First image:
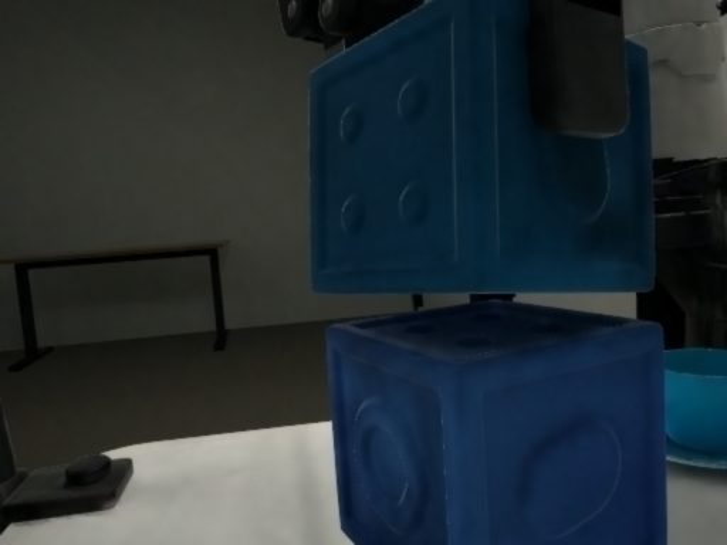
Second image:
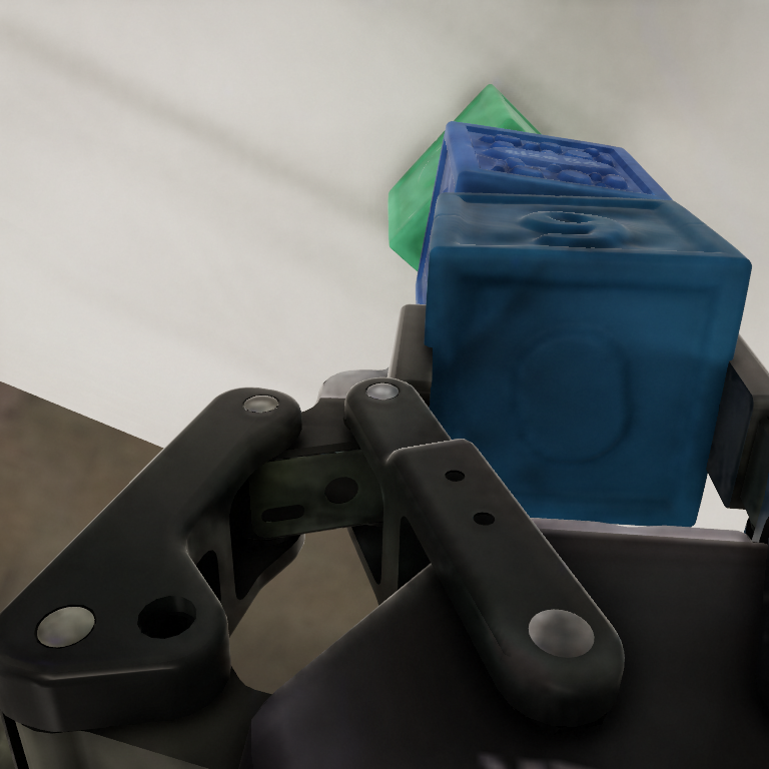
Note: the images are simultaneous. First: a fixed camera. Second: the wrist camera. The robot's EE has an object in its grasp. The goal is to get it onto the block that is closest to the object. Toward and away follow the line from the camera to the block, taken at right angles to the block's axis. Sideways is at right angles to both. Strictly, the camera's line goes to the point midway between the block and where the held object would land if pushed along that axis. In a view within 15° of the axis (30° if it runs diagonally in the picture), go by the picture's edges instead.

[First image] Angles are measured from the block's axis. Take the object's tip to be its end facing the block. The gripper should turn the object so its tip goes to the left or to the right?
So the tip goes to the right.
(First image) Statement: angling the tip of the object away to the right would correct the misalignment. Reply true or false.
true
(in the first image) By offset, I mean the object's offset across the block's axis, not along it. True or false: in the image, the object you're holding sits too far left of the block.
True
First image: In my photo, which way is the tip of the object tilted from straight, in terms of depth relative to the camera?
Toward the camera
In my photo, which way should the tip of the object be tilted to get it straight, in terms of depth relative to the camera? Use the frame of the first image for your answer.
Away from the camera
